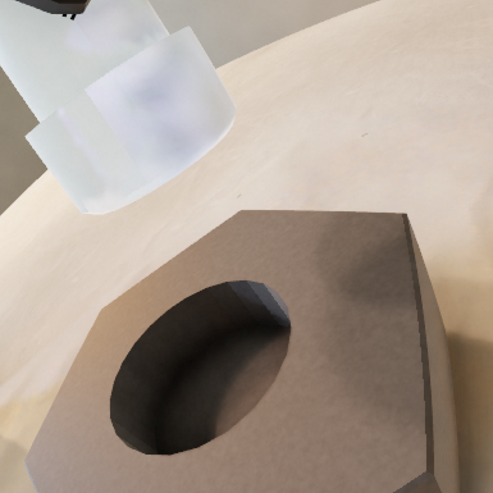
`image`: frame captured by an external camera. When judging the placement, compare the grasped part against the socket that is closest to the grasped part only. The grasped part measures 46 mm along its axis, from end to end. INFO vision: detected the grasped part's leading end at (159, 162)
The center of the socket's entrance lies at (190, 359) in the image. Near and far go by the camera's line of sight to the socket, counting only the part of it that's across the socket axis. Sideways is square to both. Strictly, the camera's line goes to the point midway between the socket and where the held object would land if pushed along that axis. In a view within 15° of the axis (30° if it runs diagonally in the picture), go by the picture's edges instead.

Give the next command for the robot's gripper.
Tilt the grasped part's tail end 3.0° to the left, pivoting on its leading end. Move the grasped part 20 mm to the left and 17 mm nearer to the camera. Then slide it straight in.
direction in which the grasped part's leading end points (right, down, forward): [0.51, 0.73, 0.47]

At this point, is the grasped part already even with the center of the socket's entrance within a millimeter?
no
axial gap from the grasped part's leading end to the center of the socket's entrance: 30 mm
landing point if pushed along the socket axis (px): (236, 263)
